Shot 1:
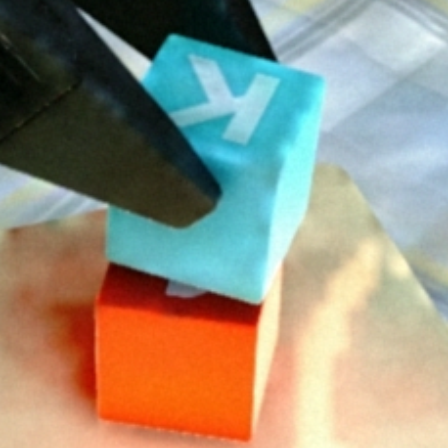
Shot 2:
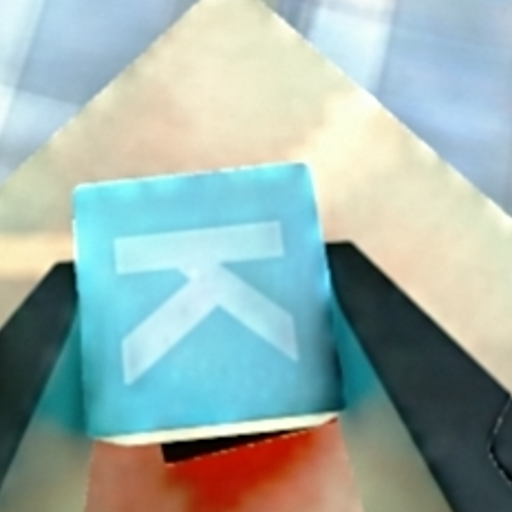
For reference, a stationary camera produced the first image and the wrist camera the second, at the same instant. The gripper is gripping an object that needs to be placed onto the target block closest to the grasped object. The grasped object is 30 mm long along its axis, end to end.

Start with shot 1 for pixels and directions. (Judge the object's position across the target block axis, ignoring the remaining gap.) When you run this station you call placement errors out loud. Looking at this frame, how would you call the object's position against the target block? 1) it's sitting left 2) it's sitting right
2
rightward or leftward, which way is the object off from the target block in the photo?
rightward
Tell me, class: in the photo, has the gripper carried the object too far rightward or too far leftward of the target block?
It has carried it too far rightward.
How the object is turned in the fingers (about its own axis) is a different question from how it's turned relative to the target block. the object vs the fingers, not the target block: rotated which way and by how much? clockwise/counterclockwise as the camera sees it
counterclockwise, 2.0°
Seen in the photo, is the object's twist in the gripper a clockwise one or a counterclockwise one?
It's a counterclockwise twist.
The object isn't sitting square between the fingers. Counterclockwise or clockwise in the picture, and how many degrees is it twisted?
Counterclockwise, 2.0°
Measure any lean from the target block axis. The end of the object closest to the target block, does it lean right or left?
It leans left.
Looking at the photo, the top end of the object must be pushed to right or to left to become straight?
left
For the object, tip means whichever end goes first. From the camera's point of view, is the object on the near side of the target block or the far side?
The far side.
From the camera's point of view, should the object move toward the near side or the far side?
Toward the near side.
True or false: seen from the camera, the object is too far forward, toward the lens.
False
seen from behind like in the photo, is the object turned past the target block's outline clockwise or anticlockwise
clockwise
